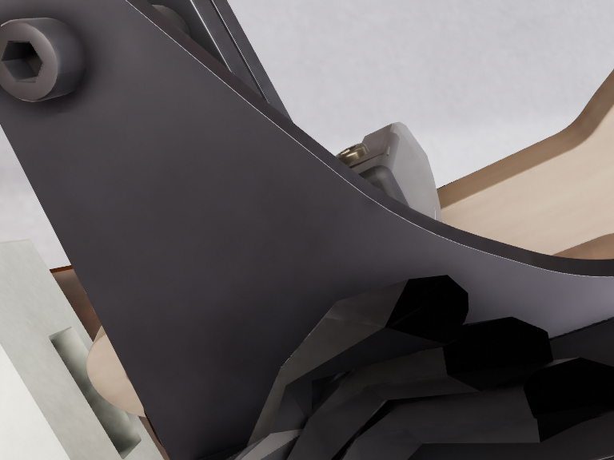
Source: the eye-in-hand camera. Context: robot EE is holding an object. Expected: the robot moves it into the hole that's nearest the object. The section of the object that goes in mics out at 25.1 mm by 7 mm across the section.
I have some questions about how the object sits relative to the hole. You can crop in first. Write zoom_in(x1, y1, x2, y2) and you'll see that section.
zoom_in(0, 260, 200, 460)
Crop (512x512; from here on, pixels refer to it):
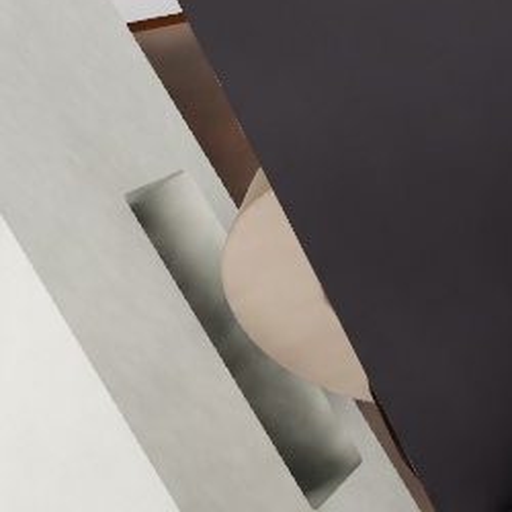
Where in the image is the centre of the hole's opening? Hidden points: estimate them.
(247, 333)
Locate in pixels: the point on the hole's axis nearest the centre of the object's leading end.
(262, 324)
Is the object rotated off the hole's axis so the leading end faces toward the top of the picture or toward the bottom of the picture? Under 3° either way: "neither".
up
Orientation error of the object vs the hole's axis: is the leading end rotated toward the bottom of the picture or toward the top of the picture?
up
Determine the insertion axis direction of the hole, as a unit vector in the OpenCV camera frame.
[-0.85, 0.52, 0.11]
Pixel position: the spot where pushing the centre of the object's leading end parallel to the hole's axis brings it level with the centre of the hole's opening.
(256, 324)
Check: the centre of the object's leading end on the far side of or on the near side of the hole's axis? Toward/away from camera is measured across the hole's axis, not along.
far side
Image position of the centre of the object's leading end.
(270, 315)
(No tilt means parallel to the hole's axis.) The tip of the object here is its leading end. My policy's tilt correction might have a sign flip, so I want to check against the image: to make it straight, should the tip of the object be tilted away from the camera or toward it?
The tip should be tilted toward the camera.
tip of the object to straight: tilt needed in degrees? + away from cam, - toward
-9°
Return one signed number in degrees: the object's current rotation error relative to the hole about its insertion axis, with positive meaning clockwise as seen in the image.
-27
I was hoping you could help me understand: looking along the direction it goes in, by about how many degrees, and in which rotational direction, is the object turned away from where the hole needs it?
27° counterclockwise
